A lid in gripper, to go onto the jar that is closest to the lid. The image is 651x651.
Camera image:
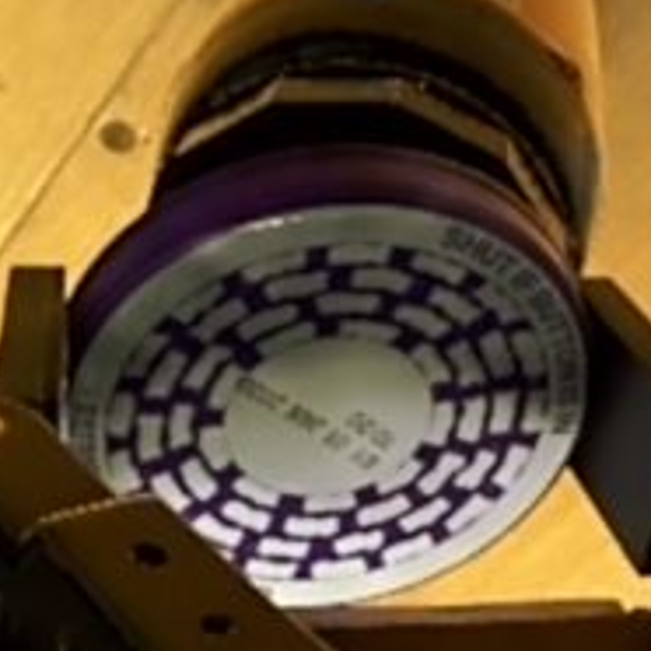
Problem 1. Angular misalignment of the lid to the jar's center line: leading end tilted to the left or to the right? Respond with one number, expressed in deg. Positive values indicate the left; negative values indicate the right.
18
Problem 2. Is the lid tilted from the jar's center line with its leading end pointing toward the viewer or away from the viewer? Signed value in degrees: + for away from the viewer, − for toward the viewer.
-1
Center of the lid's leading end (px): (320, 380)
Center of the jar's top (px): (344, 303)
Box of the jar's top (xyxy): [132, 98, 565, 477]
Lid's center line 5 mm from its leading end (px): (326, 407)
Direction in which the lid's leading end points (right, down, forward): [-0.01, -0.55, 0.83]
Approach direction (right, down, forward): [0.31, -0.48, 0.82]
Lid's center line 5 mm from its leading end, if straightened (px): (313, 404)
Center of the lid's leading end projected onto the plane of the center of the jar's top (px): (343, 300)
